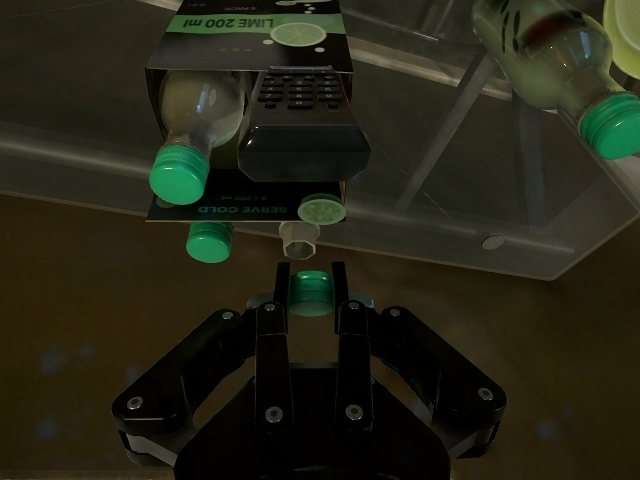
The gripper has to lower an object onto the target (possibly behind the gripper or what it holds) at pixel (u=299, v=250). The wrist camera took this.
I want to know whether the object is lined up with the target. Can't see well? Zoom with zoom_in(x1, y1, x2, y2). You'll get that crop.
zoom_in(240, 200, 370, 330)
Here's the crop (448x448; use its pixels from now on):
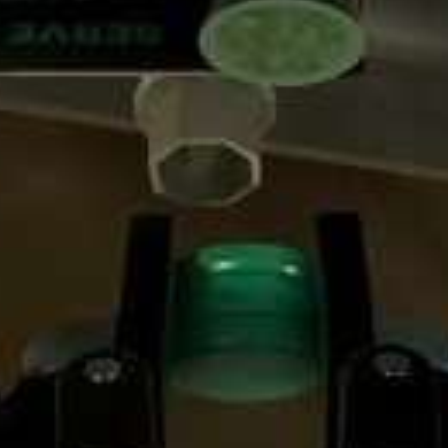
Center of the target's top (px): [205, 173]
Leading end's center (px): [244, 277]
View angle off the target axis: 51.8 degrees
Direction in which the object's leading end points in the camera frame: [-0.02, -0.85, 0.52]
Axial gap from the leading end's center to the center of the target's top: 0.0244 m
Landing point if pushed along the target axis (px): [242, 159]
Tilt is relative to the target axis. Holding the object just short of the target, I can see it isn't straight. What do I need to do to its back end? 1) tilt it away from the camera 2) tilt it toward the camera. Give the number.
2
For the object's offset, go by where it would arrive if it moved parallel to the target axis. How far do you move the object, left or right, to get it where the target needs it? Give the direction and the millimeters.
6.4 mm left
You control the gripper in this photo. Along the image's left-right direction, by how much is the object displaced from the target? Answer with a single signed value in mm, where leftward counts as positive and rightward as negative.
-6.4 mm
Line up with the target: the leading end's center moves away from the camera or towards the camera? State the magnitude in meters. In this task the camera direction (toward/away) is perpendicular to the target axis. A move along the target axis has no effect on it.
0.0038 m away
